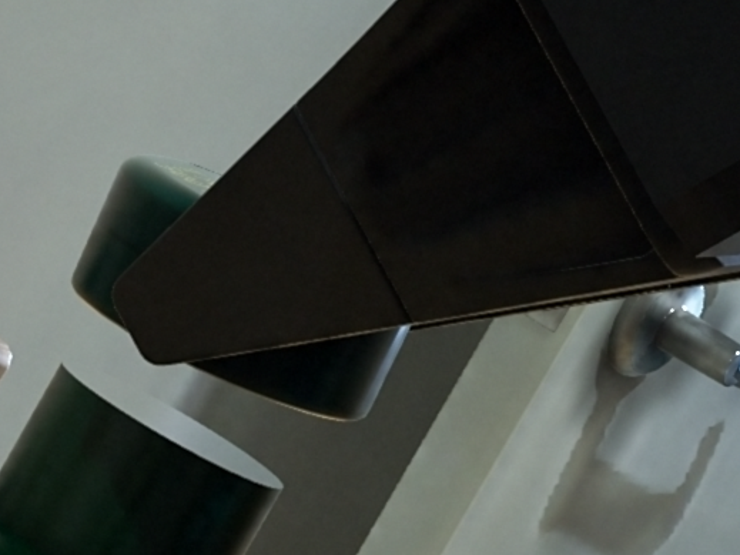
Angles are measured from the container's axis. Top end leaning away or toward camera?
toward
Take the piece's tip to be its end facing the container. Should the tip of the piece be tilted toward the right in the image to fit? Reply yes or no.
no
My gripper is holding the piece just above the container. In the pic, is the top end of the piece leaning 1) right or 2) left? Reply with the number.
2
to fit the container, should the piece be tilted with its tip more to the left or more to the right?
left
